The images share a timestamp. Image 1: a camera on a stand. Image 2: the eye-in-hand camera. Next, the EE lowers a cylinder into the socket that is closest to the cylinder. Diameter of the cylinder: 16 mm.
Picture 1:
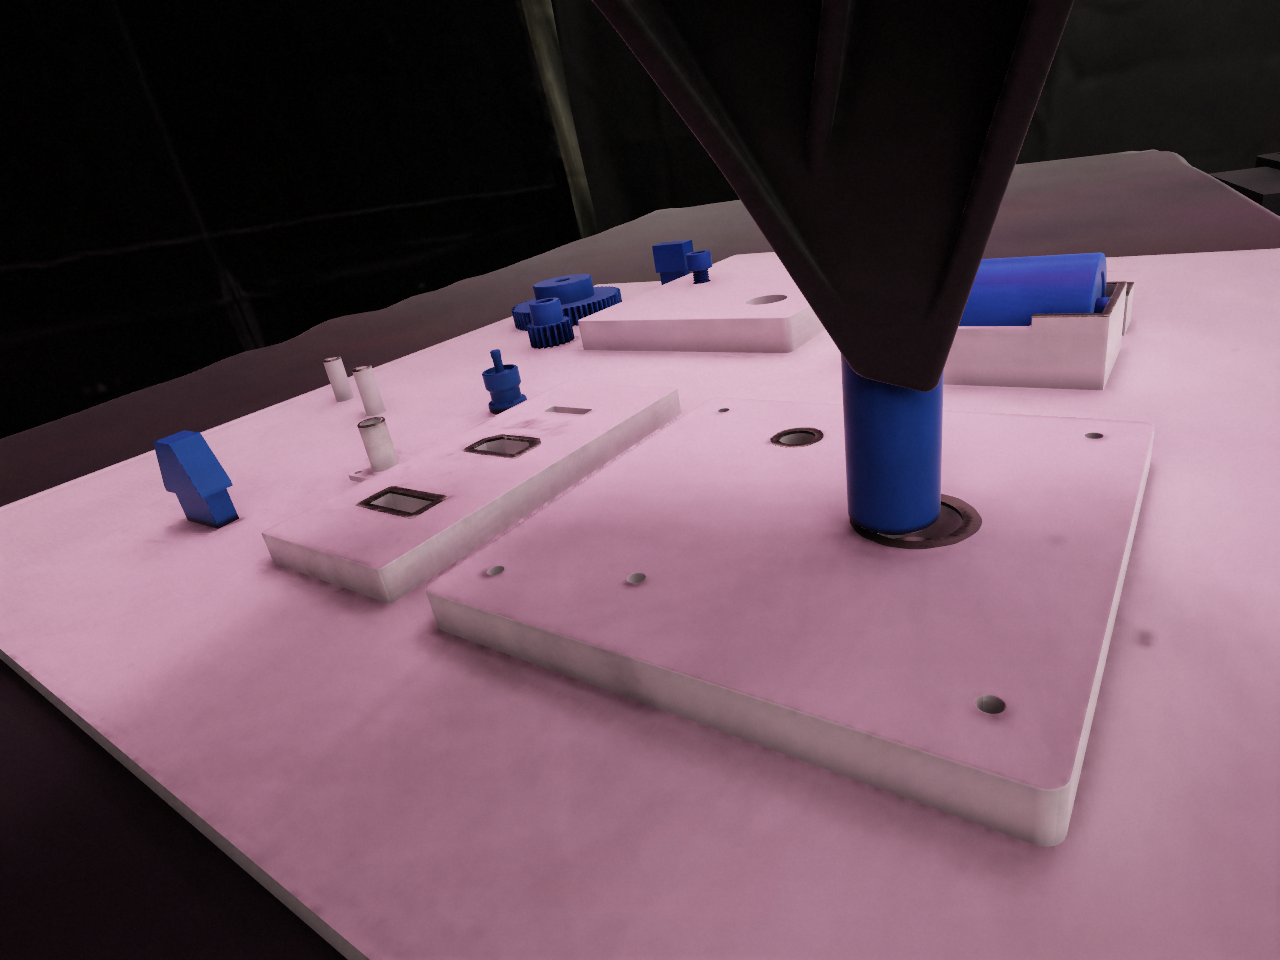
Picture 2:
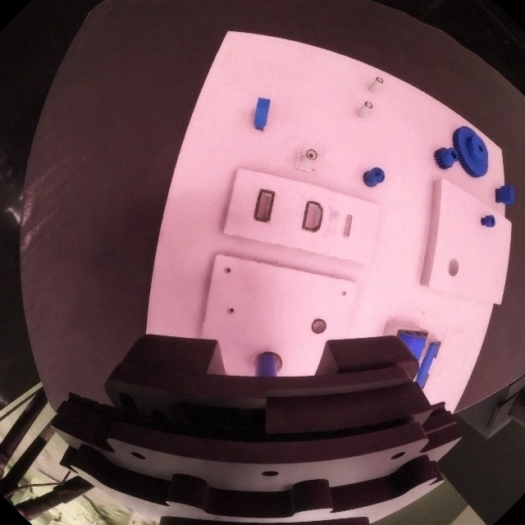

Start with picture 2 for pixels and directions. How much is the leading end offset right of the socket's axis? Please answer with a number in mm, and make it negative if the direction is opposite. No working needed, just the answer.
-1.9
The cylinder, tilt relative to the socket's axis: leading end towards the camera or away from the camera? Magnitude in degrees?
towards, 1°
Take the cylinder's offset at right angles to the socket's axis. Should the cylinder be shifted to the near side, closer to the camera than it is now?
No
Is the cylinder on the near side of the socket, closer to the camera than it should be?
Yes
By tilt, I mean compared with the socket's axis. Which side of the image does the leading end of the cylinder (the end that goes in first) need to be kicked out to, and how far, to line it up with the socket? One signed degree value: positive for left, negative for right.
4°
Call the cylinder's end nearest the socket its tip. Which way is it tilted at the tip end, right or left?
right
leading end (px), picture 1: [893, 512]
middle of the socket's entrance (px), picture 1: [912, 518]
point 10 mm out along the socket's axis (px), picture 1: [911, 468]
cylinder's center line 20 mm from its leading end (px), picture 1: [892, 412]
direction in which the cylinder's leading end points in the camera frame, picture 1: [0.17, 0.87, 0.46]
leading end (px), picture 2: [265, 362]
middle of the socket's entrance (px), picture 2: [268, 363]
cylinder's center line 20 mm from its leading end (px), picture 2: [265, 375]
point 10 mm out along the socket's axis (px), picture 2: [269, 370]
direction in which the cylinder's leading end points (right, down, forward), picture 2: [0.01, -0.09, 1.00]
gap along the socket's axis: 2.3 mm
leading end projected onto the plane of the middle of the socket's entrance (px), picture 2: [265, 360]
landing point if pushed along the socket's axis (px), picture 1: [893, 523]
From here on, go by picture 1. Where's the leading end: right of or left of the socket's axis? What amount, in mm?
left, 3.4 mm
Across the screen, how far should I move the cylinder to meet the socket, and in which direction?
3.4 mm to the right
